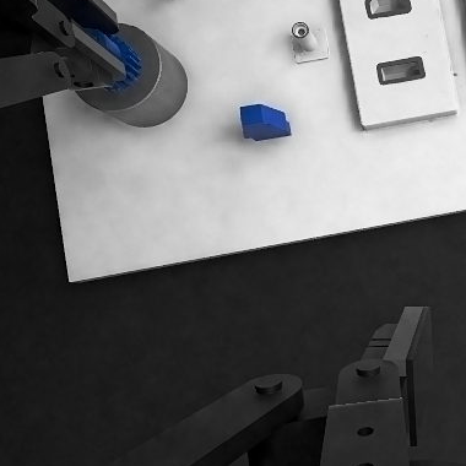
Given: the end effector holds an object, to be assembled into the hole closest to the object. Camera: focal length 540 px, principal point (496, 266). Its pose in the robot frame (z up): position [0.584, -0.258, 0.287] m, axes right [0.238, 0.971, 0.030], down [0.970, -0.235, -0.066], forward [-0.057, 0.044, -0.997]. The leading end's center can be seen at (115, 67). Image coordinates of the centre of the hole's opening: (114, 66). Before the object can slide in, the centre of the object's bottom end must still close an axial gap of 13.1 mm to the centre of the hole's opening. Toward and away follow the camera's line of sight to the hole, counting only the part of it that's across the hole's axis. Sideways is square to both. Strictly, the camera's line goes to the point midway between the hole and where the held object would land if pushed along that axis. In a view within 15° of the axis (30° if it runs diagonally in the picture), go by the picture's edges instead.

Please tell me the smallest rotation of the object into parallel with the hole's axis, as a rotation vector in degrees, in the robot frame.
[6, 0, 0]

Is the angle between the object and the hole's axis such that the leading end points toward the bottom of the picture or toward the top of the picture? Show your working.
Leading end at (115, 67)
10 mm back along its center line: (102, 57)
If it were straight, that would be at (99, 57)
The difference has a component of 1.9 px toward the top of the picture
At about 2.31 px/mm, that's 1.9 / 2.31 = 0.8 mm
Its back end leans asin(0.8 / 10) = 5° that way, so its leading end points toward the bottom of the picture
=> Down

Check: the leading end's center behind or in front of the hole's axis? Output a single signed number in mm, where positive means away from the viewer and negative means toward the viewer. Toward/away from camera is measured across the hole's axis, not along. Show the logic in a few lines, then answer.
Leading end at (115, 67), hole at (114, 66)
Gap along the axis ≈ 13.1 mm
Pushed straight in, it lands at (133, 79)
Its miss has a component of 23.7 px toward the viewer
Scale that way ≈ 2.08 px/mm
Offset = 23.7 / 2.08 = 11.4 mm
=> -11.4

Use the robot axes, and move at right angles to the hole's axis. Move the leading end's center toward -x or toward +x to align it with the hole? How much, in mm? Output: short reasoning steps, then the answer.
Move toward the bottom of the picture ≈ -0.2 mm, along [0.69, -0.72, 0.00]
Move away from the viewer ≈ 11.4 mm, along [-0.72, -0.69, 0.00]
x: -0.2 × 0.69 + 11.4 × -0.72 = -8.3 mm
=> 8.3 mm -x

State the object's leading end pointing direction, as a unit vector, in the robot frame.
[0.00, -0.11, -0.99]

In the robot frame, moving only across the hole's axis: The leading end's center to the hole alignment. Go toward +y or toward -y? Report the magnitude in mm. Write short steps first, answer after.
Move toward the bottom of the picture ≈ -0.2 mm, along [0.69, -0.72, 0.00]
Move away from the viewer ≈ 11.4 mm, along [-0.72, -0.69, 0.00]
y: -0.2 × -0.72 + 11.4 × -0.69 = -7.7 mm
=> 7.7 mm -y

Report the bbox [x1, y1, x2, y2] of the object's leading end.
[88, 44, 141, 91]

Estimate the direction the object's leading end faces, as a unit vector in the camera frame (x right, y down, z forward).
[-0.13, 0.09, 0.99]
